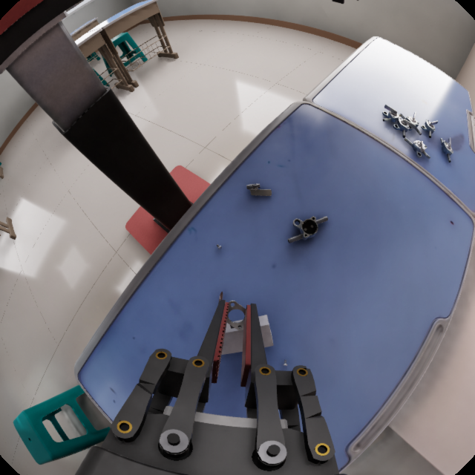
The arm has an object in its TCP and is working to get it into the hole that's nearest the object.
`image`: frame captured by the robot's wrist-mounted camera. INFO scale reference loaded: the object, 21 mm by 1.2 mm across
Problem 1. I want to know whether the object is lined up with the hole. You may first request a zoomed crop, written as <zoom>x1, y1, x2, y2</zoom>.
<zoom>190, 270, 290, 370</zoom>
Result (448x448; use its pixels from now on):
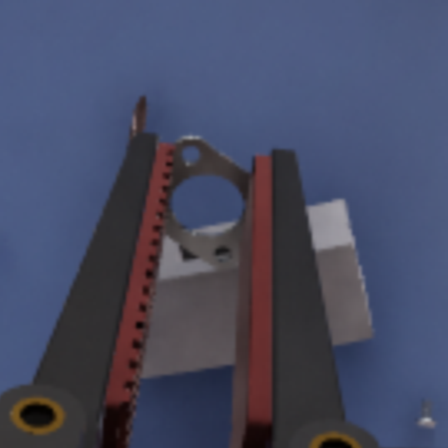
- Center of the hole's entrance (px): [238, 243]
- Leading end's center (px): [227, 267]
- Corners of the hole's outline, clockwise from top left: [177, 246], [300, 223], [302, 239], [176, 262]
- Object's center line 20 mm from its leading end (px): [200, 183]
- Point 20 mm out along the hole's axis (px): [216, 162]
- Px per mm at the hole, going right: 4.9
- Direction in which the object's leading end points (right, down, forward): [0.26, 0.95, 0.18]
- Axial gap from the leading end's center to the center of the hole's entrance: 1.9 mm
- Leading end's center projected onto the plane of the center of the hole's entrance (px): [229, 275]
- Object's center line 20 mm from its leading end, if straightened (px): [203, 183]
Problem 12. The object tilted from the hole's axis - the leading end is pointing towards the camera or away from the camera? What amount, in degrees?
0.7° towards
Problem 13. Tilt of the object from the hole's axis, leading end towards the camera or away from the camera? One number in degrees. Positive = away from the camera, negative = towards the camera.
-0.7
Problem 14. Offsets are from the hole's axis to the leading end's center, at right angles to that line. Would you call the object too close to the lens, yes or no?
Yes
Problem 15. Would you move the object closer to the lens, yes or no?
No
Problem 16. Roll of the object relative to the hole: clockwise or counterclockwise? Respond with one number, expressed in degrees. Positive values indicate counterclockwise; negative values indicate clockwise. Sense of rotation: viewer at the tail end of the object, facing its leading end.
-1.6
